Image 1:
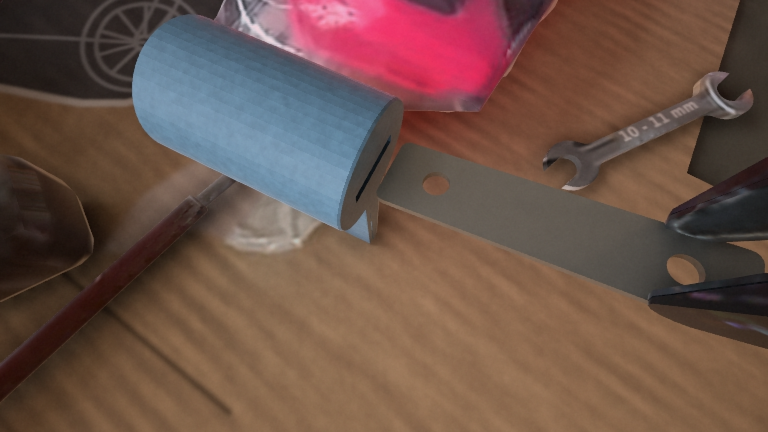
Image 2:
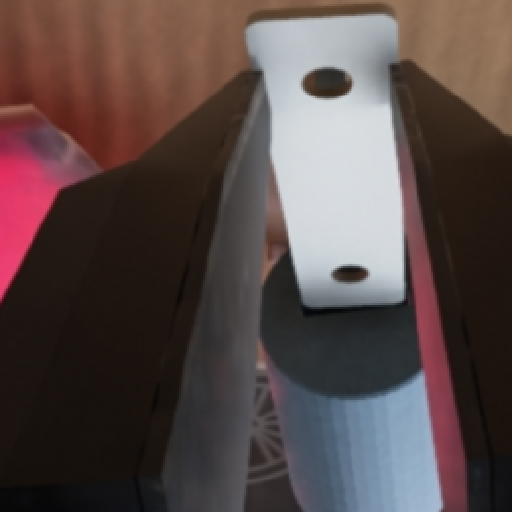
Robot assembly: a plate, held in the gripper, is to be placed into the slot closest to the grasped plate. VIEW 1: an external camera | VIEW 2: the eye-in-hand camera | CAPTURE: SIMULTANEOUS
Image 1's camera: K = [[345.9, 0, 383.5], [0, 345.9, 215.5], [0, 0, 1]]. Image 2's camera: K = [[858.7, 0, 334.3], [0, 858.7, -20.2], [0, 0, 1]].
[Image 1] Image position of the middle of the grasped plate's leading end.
(390, 169)
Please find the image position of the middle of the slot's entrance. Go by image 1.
(373, 168)
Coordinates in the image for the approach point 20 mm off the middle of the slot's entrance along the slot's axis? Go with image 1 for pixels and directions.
(453, 204)
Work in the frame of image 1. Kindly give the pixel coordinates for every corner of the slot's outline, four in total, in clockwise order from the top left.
(391, 133), (390, 141), (356, 203), (355, 197)
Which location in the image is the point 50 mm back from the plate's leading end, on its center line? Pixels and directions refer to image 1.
(638, 255)
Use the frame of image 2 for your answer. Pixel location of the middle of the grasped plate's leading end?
(353, 301)
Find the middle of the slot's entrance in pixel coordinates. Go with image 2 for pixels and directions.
(354, 301)
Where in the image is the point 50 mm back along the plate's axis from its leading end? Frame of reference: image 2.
(331, 115)
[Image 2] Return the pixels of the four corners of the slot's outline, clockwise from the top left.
(299, 298), (407, 285), (410, 304), (300, 317)
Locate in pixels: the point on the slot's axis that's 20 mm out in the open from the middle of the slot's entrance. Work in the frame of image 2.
(345, 221)
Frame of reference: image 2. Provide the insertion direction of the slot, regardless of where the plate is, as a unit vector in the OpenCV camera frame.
[0.08, 0.82, 0.57]
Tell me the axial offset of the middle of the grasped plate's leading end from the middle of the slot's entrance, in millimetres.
4 mm
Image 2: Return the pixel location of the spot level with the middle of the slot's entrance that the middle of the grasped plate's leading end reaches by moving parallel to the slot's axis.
(355, 315)
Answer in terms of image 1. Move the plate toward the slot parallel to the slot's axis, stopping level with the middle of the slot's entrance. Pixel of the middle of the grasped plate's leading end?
(374, 162)
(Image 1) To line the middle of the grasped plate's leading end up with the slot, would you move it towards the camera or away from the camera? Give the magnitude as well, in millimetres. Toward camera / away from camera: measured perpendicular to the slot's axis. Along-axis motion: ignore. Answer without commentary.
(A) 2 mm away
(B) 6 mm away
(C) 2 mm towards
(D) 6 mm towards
A
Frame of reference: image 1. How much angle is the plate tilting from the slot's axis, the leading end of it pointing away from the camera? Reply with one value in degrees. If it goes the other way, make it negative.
9.5
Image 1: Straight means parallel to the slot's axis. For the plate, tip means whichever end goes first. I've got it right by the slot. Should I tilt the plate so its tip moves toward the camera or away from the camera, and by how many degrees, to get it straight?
Tip toward the camera, 9.5°
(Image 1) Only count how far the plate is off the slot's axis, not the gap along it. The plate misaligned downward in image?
No
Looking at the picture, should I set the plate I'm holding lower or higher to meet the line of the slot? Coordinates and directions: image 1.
lower
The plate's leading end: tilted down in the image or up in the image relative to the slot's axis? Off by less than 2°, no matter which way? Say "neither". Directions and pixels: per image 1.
down
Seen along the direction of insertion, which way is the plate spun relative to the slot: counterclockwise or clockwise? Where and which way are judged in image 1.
It's spun clockwise.
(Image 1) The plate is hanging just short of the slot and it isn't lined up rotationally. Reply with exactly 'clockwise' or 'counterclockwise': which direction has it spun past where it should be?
clockwise
